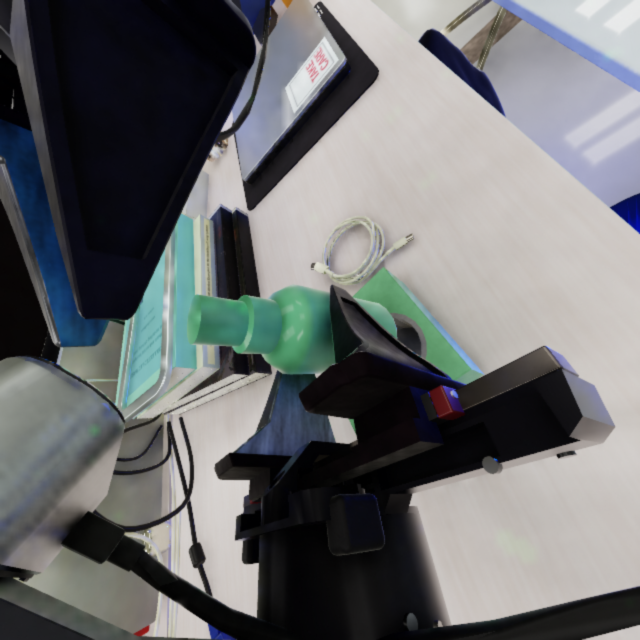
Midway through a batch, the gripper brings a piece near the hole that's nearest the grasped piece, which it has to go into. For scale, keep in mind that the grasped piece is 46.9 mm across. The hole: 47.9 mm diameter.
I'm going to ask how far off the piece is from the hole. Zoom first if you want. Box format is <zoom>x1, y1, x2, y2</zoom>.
<zoom>130, 130, 460, 460</zoom>
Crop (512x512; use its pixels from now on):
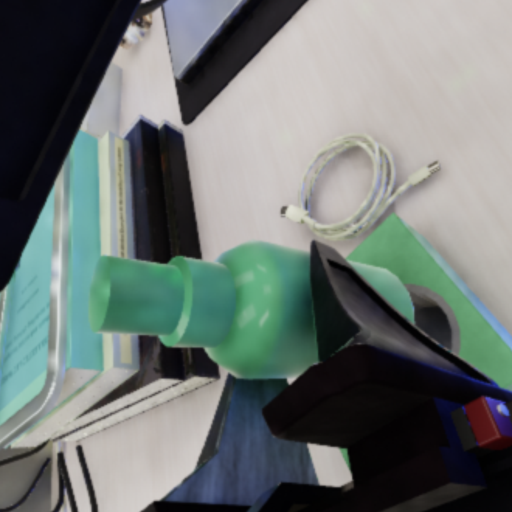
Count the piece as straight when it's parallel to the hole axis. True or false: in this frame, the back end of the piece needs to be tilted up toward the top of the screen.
True
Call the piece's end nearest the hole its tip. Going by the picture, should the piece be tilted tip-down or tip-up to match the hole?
tip-down
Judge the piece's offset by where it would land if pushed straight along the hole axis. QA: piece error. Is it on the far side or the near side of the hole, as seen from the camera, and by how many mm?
Far side, 3.7 mm
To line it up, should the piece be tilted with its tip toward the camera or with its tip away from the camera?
Tilt it 9° with its tip away from the camera.
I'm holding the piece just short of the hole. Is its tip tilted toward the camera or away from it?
Toward the camera.
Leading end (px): [370, 321]
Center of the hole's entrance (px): [401, 340]
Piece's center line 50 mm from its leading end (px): [279, 311]
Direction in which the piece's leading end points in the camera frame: [0.77, 0.11, 0.62]
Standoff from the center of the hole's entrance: 25.1 mm
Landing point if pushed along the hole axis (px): [396, 330]
